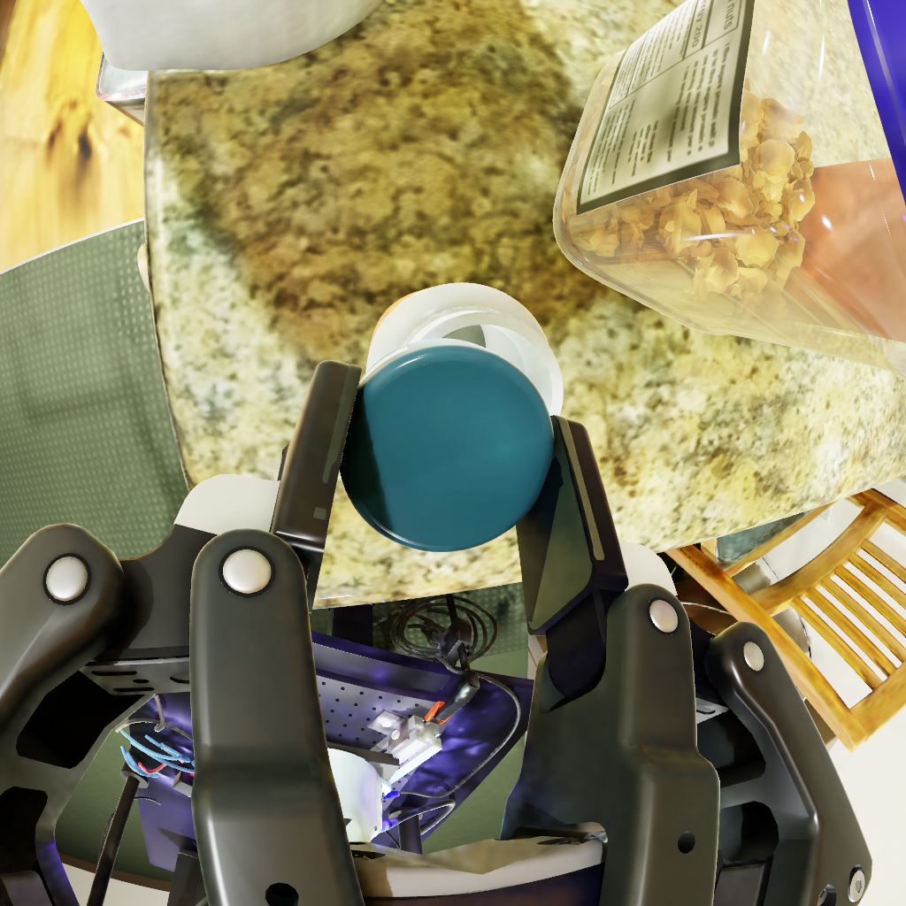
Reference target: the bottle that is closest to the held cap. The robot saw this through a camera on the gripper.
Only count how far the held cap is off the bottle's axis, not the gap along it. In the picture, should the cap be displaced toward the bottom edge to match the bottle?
No
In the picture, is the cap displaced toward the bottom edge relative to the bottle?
Yes
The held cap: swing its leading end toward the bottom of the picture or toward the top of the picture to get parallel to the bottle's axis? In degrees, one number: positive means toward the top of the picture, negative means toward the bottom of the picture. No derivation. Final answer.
-1
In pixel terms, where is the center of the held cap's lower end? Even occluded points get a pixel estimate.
(440, 435)
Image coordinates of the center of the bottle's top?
(483, 398)
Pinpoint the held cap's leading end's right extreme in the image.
(532, 431)
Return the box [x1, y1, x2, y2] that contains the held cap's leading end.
[342, 337, 533, 521]
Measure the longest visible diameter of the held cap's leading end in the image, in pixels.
192
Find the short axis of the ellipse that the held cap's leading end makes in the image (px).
181
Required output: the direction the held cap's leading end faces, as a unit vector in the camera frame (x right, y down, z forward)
[-0.16, -0.33, 0.93]
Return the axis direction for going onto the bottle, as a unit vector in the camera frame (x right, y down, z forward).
[-0.16, -0.32, 0.93]
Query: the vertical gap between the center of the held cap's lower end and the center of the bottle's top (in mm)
5
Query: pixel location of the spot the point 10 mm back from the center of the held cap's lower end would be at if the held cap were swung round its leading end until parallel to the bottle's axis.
(447, 451)
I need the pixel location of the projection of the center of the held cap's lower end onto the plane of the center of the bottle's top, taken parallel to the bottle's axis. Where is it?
(437, 428)
